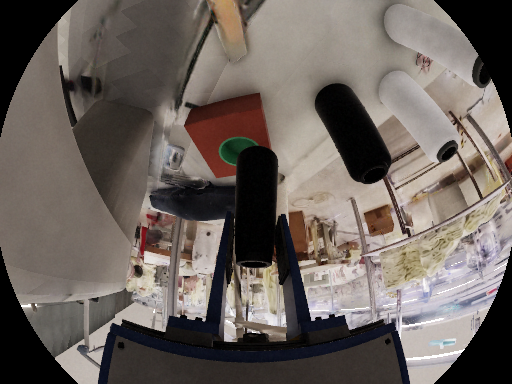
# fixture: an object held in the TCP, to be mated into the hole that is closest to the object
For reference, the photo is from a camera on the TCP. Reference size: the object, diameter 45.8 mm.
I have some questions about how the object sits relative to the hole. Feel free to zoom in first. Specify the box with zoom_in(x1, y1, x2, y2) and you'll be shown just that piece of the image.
zoom_in(160, 100, 410, 350)
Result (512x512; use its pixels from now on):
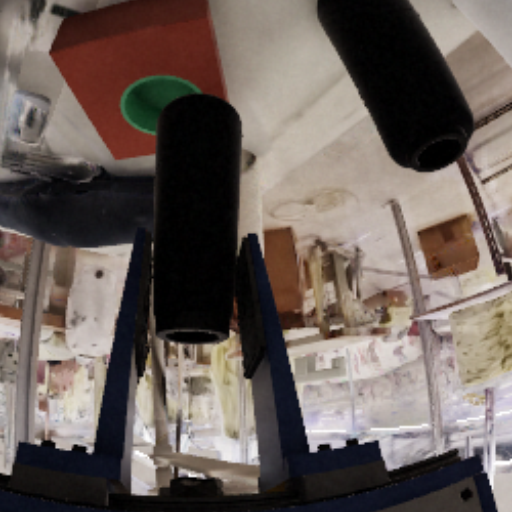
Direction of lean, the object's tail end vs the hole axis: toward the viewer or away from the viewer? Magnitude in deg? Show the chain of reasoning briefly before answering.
Leading end at (199, 122)
50 mm back along its center line: (196, 198)
If it were straight, that would be at (202, 202)
The difference has a component of 4.2 px toward the viewer
At about 1.08 px/mm, that's 4.2 / 1.08 = 3.9 mm
Its tail end leans asin(3.9 / 50) = 4° that way, so its leading end points away from the viewer
=> Toward, 4°
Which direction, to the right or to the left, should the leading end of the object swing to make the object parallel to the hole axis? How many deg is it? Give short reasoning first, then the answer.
Leading end at (199, 122)
50 mm back along its center line: (196, 198)
If it were straight, that would be at (202, 202)
The difference has a component of 5.9 px to the left
At about 2.16 px/mm, that's 5.9 / 2.16 = 2.7 mm
Its tail end leans asin(2.7 / 50) = 3° that way, so its leading end points to the right
=> Left, 3°
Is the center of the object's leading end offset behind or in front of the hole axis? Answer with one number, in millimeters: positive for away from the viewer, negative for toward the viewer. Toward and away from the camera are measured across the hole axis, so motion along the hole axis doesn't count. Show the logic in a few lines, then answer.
Leading end at (199, 122), hole at (163, 107)
Gap along the axis ≈ 20.9 mm
Pushed straight in, it lands at (198, 95)
Its miss has a component of 12.5 px toward the viewer
Scale that way ≈ 1.19 px/mm
Offset = 12.5 / 1.19 = 10.5 mm
=> -10.5
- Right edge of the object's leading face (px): (239, 124)
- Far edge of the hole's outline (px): (164, 133)
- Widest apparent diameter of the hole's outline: 78 px
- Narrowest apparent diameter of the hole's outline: 54 px
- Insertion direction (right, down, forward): [-0.02, -0.85, 0.52]
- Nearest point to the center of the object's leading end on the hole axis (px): (162, 134)
